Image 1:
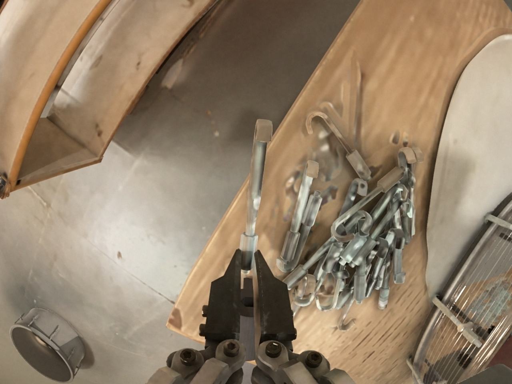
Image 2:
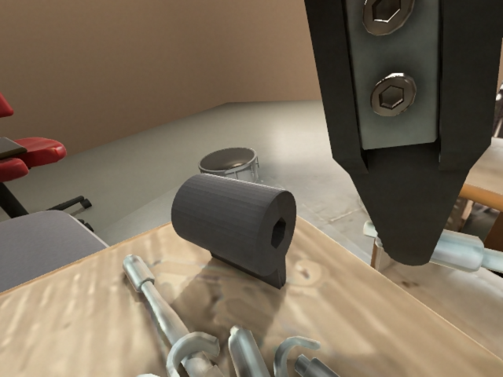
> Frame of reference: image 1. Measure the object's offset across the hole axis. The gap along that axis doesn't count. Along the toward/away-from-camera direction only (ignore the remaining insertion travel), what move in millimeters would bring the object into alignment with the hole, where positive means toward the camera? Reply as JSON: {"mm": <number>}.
{"mm": -8.2}

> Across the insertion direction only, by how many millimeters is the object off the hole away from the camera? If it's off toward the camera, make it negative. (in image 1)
-8.2 mm

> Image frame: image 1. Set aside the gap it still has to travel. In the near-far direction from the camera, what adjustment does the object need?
Move it farther from the camera.

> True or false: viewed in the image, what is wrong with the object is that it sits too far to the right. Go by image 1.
False

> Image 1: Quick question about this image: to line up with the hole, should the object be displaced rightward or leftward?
It should be displaced rightward.

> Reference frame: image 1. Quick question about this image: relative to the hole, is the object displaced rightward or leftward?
It's displaced leftward.
